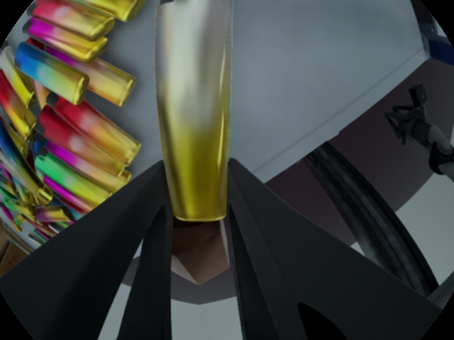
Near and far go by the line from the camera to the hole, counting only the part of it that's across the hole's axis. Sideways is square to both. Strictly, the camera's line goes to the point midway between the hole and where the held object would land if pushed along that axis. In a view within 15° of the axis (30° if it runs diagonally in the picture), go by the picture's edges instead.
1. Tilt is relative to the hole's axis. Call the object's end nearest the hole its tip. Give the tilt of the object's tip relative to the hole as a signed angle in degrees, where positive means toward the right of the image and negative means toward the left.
-9°
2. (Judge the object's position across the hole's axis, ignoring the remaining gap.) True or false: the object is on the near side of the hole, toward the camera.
True
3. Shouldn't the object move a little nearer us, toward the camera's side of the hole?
No
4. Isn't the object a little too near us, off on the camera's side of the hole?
Yes
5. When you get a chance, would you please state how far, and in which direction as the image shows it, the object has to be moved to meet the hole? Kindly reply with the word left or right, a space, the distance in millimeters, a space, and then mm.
left 7.9 mm
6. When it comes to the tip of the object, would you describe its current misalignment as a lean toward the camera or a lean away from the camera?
Toward
